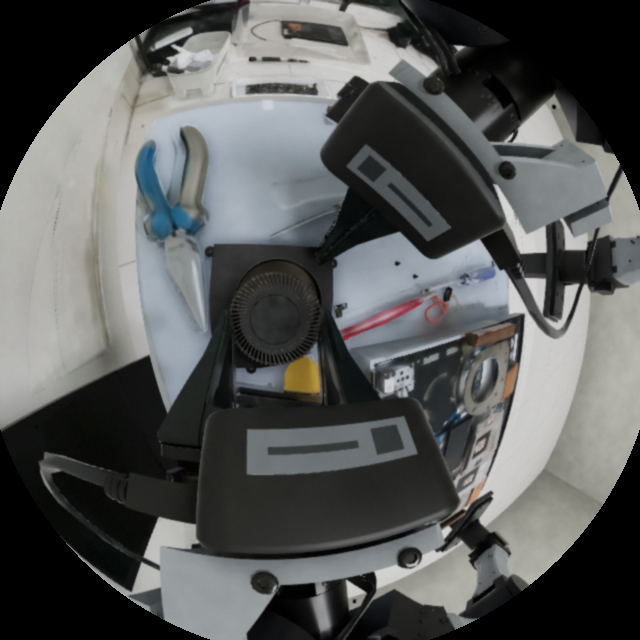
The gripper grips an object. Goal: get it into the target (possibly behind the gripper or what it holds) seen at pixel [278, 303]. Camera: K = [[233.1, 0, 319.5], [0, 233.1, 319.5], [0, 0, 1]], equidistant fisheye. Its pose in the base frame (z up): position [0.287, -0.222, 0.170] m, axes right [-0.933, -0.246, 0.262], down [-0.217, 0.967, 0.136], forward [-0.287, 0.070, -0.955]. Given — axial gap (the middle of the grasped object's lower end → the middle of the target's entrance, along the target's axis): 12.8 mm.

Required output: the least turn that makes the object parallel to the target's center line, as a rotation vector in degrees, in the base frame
[-1, -7, 0]
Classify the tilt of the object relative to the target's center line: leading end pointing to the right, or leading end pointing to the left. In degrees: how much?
right, 6°
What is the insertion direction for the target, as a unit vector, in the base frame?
[0.00, 0.00, -1.00]
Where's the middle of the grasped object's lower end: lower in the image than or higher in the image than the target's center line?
lower
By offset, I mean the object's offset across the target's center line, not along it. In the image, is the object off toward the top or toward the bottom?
Bottom
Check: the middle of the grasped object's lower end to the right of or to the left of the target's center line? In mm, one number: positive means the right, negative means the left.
-3.6
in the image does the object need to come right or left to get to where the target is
right
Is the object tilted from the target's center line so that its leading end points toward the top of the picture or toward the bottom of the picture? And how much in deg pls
down, 3°
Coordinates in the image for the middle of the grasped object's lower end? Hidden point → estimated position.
[275, 319]
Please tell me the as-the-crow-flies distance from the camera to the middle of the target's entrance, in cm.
16.0 cm
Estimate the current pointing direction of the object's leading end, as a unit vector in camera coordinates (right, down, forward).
[-0.15, -0.09, 0.98]
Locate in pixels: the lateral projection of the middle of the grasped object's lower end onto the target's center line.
[280, 304]
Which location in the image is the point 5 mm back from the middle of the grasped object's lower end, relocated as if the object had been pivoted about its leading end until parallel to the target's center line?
[275, 320]
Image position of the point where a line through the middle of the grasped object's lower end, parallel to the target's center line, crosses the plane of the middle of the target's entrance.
[273, 316]
